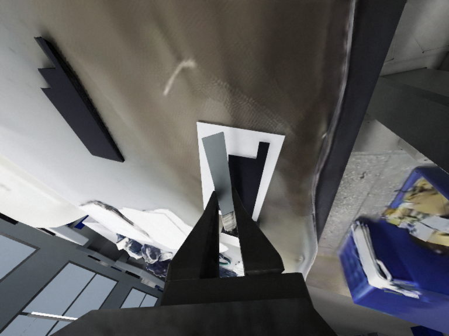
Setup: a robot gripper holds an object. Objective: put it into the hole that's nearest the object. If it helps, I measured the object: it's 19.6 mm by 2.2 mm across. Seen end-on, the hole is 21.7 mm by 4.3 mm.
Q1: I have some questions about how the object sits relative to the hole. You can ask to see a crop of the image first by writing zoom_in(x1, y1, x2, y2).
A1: zoom_in(170, 180, 270, 280)
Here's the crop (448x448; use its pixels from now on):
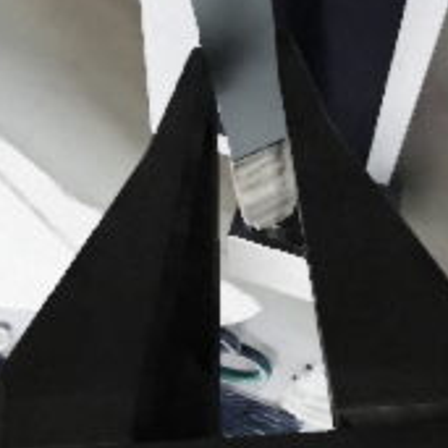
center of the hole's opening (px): [280, 233]
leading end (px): [274, 220]
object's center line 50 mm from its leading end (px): [257, 135]
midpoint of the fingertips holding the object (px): [243, 53]
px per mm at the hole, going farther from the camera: 3.1
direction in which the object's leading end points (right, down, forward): [0.12, 0.75, 0.65]
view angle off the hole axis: 24 degrees
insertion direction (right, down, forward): [0.01, 0.75, 0.66]
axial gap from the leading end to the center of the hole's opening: 9.1 mm
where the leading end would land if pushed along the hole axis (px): [274, 233]
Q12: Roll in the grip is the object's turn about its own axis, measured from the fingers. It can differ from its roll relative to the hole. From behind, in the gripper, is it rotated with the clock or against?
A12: against
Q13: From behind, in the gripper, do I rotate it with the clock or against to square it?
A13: with
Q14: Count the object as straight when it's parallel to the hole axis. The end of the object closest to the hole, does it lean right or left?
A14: It leans right.
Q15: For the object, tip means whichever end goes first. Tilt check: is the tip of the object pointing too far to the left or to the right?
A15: right
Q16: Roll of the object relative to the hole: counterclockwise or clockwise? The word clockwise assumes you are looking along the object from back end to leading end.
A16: counterclockwise
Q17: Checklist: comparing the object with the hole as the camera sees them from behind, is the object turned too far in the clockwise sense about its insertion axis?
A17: No
